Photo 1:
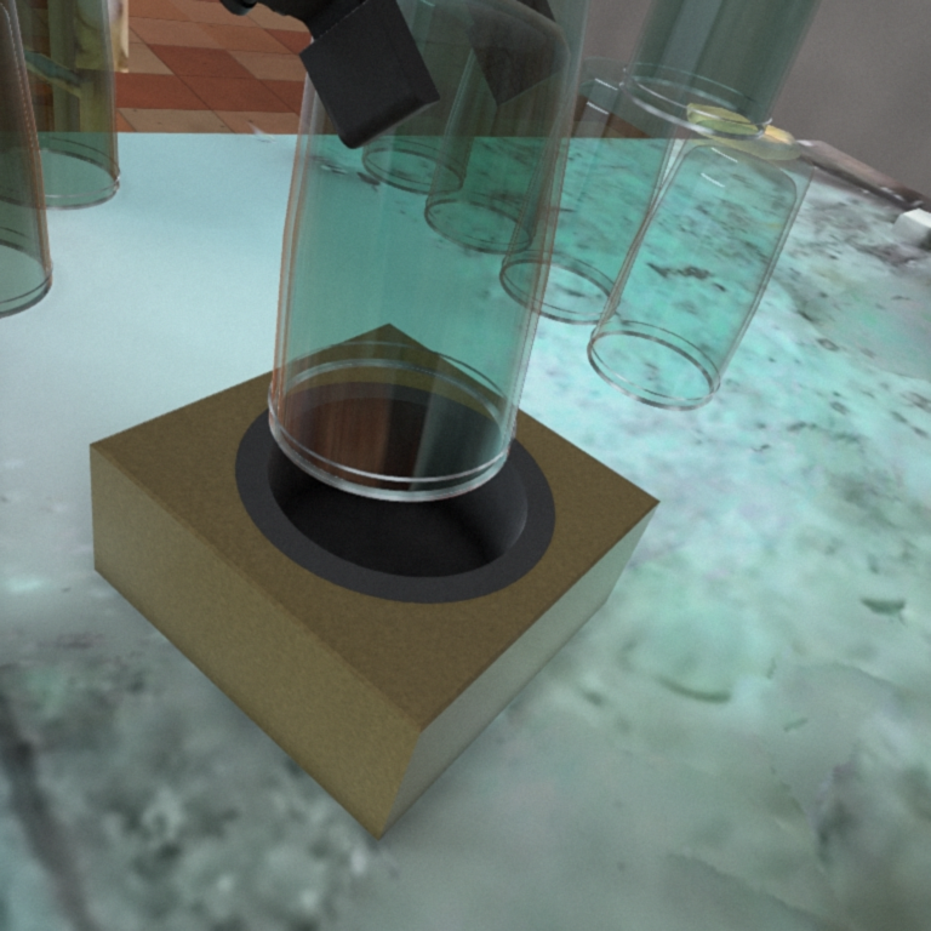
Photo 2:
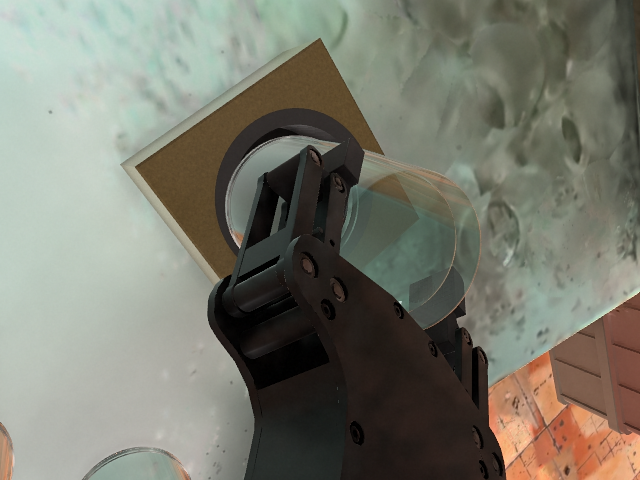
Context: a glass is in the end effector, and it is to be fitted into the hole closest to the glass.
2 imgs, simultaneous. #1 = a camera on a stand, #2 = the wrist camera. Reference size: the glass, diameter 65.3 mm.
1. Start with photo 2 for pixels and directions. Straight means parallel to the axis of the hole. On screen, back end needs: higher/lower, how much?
Higher, 4°
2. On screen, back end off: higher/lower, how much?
Lower, 4°
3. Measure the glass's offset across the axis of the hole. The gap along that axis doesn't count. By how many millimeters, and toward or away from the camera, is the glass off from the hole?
8.5 mm toward the camera.
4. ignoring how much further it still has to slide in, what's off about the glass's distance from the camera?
it's too close
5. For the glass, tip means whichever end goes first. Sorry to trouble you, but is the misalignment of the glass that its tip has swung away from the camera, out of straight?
Yes
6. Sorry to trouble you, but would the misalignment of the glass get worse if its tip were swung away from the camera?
Yes
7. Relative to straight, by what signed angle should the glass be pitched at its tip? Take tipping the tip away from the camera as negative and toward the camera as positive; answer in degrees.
+4°
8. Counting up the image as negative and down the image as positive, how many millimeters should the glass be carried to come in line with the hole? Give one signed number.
-4.4 mm
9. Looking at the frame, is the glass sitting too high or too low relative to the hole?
Too low
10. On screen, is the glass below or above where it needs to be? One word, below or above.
below
